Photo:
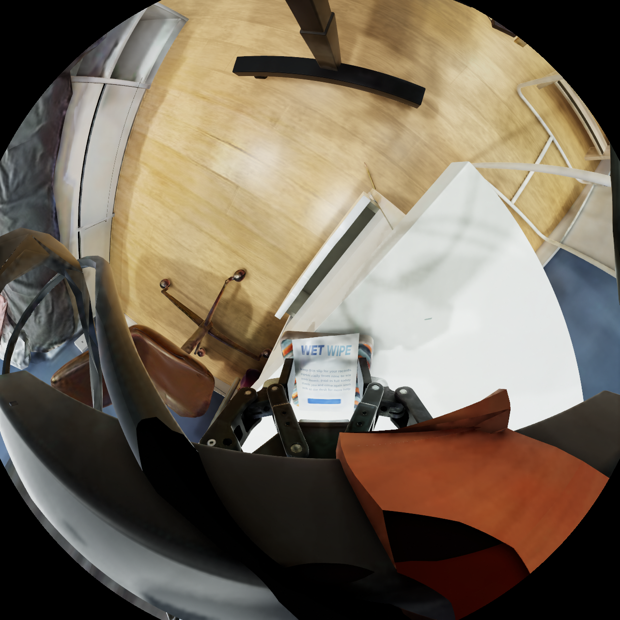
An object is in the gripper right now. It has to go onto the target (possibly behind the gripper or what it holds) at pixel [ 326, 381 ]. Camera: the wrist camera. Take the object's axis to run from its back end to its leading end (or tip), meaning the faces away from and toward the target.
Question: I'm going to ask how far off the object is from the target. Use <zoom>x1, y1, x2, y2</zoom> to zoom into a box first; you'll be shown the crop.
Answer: <zoom>240, 260, 420, 440</zoom>
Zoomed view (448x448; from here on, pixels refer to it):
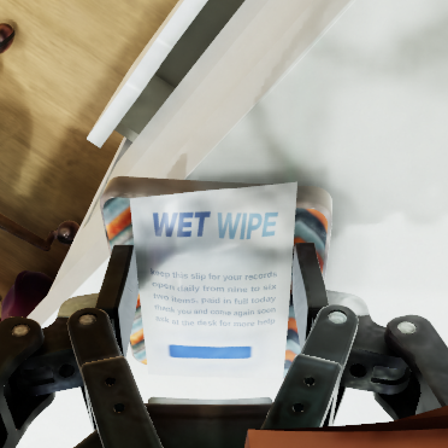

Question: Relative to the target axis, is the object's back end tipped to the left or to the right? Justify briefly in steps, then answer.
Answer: Leading end at (214, 293)
10 mm back along its center line: (212, 311)
If it were straight, that would be at (209, 314)
The difference has a component of 1.9 px to the right
At about 2.93 px/mm, that's 1.9 / 2.93 = 0.6 mm
Its back end leans asin(0.6 / 10) = 3° that way, so its leading end points to the left
So: Right

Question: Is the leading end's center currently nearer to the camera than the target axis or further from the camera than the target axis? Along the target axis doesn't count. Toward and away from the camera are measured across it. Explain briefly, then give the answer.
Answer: Leading end at (214, 293), target at (216, 302)
Gap along the axis ≈ 10.1 mm
Pushed straight on, it lands at (218, 272)
Its miss has a component of 29.1 px nearer to the camera
Scale that way ≈ 1.74 px/mm
Offset = 29.1 / 1.74 = 16.7 mm
So: Nearer

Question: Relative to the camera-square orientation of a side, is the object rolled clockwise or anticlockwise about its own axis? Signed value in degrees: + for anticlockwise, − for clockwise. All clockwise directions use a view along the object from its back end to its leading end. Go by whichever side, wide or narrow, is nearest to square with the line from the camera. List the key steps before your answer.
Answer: Across its leading end, its midline runs from (139, 290) to (290, 293)
Square to the camera, that would run from (138, 285) to (289, 298)
So it's rolled about 5° anticlockwise
So: 5

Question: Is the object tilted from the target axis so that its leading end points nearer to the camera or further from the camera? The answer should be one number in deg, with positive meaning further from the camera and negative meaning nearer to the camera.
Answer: 11

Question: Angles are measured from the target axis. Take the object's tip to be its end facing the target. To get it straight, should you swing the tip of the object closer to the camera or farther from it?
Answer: closer
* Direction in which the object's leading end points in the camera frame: [0.11, -0.37, 0.92]
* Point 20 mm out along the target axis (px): (208, 343)
